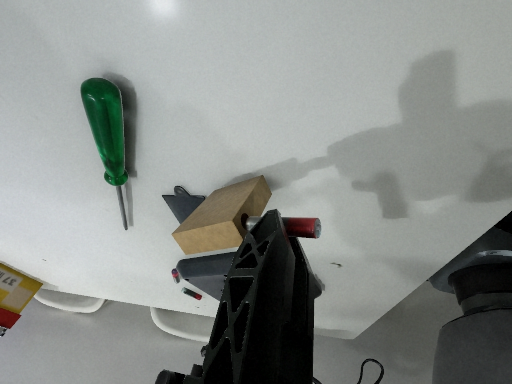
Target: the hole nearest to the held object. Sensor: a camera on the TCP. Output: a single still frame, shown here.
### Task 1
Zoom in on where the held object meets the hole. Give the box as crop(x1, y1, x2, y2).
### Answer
crop(220, 190, 320, 290)
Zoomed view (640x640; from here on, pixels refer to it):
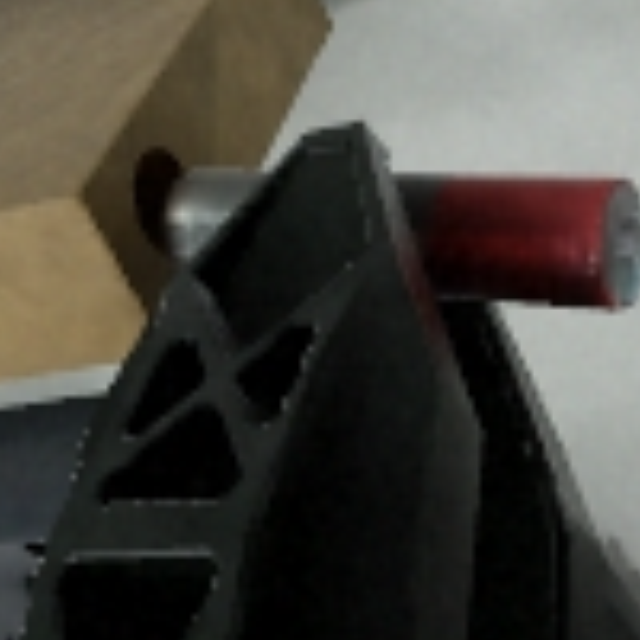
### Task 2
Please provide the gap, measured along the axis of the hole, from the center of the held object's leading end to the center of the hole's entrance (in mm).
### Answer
4.1
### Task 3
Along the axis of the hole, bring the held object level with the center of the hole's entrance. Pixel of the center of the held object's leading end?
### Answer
(155, 231)
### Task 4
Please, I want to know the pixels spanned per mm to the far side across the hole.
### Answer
5.4
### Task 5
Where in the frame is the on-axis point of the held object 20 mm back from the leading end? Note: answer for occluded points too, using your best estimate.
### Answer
(369, 232)
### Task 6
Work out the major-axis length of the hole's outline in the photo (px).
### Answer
111
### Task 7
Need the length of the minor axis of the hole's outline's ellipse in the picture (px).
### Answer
58
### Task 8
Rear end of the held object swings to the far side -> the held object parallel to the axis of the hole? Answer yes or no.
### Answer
yes
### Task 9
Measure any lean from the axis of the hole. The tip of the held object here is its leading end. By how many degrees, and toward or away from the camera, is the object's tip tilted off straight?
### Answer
9.5 degrees, away from the camera.
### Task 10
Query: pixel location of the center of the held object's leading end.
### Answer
(190, 223)
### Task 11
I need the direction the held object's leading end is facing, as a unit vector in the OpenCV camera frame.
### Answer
[-0.79, 0.06, 0.61]
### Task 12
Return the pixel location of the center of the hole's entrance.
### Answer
(165, 201)
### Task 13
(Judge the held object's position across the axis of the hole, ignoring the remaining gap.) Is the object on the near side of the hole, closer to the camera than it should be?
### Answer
Yes
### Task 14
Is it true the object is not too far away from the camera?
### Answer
Yes
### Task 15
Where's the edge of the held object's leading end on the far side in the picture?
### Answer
(224, 218)
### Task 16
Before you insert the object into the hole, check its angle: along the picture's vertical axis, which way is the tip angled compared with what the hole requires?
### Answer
Up
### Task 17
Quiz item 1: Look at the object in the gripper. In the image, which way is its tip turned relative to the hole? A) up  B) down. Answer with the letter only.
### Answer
A
